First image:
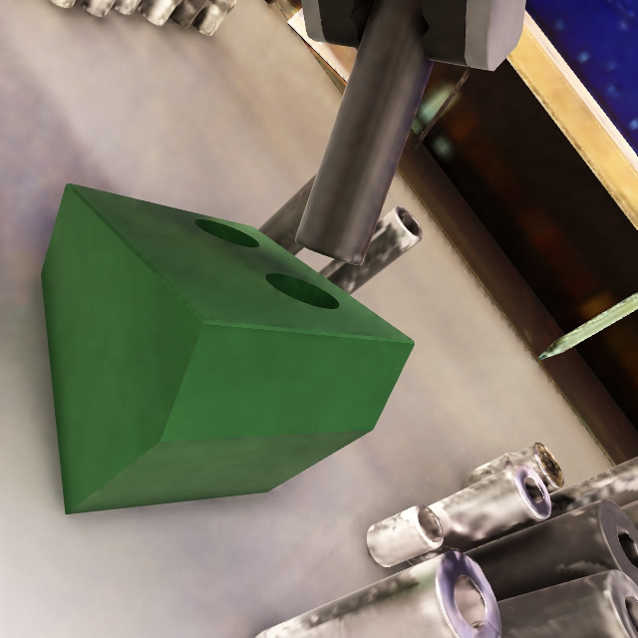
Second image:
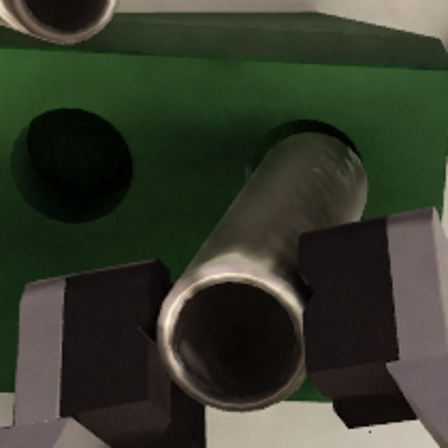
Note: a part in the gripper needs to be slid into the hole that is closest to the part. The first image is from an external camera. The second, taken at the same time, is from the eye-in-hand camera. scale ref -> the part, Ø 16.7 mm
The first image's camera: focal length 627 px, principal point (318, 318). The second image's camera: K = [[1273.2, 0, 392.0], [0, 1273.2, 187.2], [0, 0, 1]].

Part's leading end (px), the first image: (327, 254)
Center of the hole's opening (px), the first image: (302, 290)
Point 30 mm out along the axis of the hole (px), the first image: (352, 170)
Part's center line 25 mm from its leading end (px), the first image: (363, 149)
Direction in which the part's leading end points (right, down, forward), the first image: [-0.32, 0.93, 0.16]
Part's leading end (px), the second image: (312, 185)
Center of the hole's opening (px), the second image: (305, 177)
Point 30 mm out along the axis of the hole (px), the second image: (304, 242)
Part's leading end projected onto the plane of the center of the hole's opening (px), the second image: (312, 165)
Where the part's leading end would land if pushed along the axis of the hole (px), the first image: (311, 293)

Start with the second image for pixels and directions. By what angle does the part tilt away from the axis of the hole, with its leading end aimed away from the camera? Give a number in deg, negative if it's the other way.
3

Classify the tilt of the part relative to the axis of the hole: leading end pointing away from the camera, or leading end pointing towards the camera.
Away

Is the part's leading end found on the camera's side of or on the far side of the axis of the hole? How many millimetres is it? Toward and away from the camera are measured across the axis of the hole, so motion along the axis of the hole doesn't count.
2 mm to the camera's side

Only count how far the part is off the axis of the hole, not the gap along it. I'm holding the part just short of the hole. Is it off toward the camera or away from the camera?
It's off toward the camera.

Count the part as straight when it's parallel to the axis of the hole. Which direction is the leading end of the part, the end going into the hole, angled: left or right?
right

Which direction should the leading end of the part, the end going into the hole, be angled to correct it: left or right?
left

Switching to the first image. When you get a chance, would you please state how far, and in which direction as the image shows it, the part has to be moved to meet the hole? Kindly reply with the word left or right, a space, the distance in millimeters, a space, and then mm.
left 2 mm
